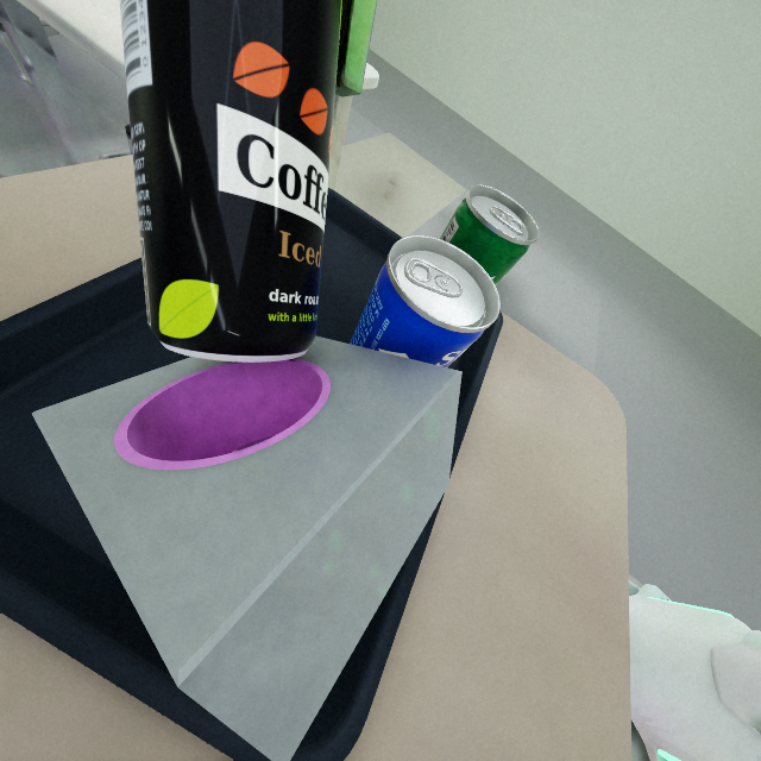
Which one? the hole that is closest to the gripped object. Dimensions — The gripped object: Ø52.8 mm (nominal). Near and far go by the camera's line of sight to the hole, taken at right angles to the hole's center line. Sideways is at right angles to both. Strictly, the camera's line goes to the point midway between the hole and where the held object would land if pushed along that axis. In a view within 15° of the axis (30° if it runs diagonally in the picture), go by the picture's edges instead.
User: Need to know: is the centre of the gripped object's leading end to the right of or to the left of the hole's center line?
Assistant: right

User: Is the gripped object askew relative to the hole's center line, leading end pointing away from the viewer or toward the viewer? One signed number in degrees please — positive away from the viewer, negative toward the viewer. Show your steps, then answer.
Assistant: If it were straight, the gripped object would be seen about 71° from end-on
It's seen about 78° from end-on
Its back end leans 78 - 71 = 7° away from the viewer, so its leading end points toward the viewer
Final answer: -7

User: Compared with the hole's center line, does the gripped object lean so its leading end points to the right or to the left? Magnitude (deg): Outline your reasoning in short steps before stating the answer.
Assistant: Leading end at (241, 347)
50 mm back along its center line: (242, 194)
If it were straight, that would be at (190, 183)
The difference has a component of 50.5 px to the right
At about 3.66 px/mm, that's 50.5 / 3.66 = 13.8 mm
Its back end leans asin(13.8 / 50) = 16° that way, so its leading end points to the left
Final answer: left, 16°

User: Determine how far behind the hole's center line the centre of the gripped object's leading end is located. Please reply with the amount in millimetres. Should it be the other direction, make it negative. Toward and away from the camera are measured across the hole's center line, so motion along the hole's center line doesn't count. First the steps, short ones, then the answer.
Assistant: Leading end at (241, 347), hole at (235, 396)
Gap along the axis ≈ 8.6 mm
Pushed straight in, it lands at (248, 367)
Its miss has a component of 24.7 px away from the viewer
Scale that way ≈ 1.21 px/mm
Offset = 24.7 / 1.21 = 20.4 mm
Final answer: 20.4
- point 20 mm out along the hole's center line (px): (214, 338)
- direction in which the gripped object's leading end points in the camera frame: [-0.14, 0.95, 0.28]
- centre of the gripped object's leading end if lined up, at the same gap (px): (227, 373)
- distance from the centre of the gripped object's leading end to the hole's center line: 21.5 mm
